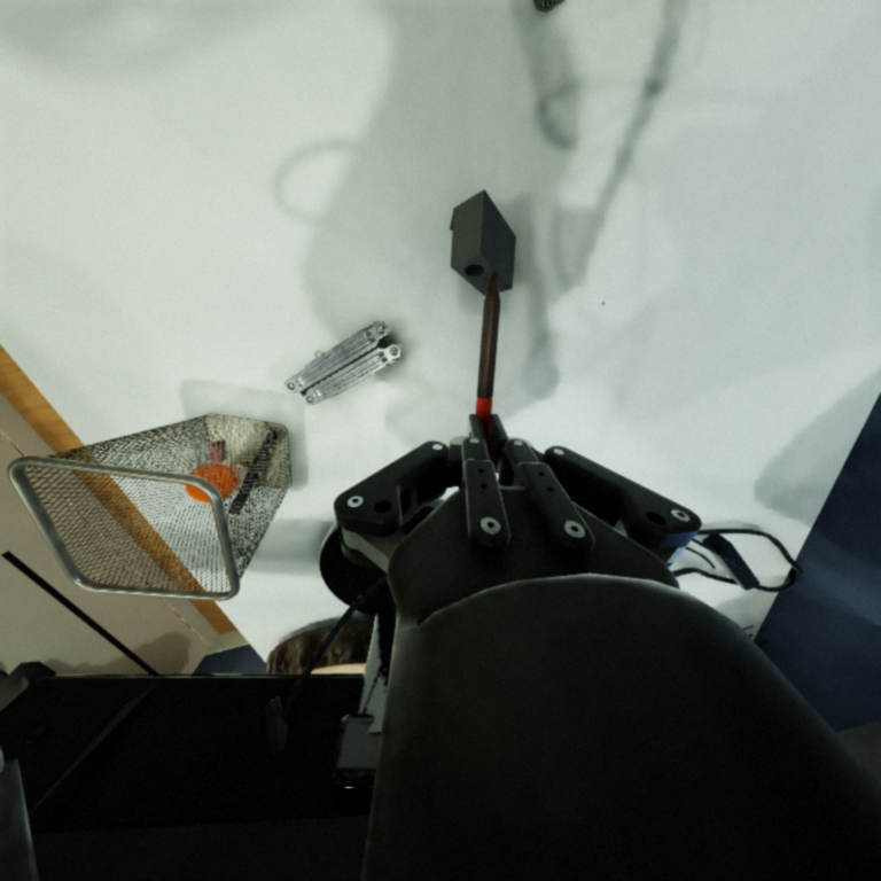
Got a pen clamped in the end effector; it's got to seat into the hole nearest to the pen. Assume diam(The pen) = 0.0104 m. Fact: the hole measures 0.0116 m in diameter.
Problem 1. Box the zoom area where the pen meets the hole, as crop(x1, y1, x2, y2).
crop(440, 240, 560, 360)
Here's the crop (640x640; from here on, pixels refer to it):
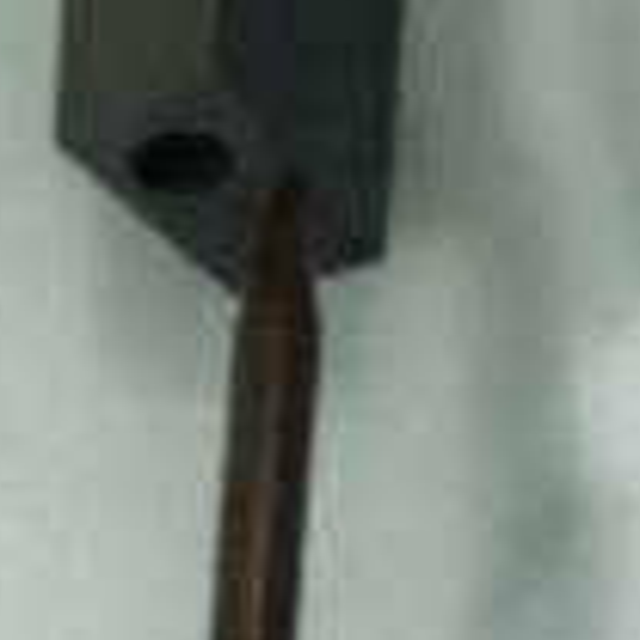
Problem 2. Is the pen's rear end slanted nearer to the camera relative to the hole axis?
no
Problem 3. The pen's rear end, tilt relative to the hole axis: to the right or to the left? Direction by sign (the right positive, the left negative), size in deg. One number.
0
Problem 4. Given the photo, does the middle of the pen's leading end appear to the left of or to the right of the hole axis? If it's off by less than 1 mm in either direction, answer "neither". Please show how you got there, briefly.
Leading end at (289, 169), hole at (181, 164)
Gap along the axis ≈ 0.8 mm
Pushed straight in, it lands at (290, 162)
Its miss has a component of 108.4 px to the right
Scale that way ≈ 9.04 px/mm
Offset = 108.4 / 9.04 = 12.0 mm
=> right
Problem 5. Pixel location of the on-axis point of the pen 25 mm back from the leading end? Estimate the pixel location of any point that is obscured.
(270, 407)
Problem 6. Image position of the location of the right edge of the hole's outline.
(234, 163)
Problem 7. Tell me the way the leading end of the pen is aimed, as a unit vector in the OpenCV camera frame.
[0.05, -0.98, -0.18]
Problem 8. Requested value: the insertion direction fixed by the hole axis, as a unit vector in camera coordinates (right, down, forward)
[0.06, -1.00, -0.06]
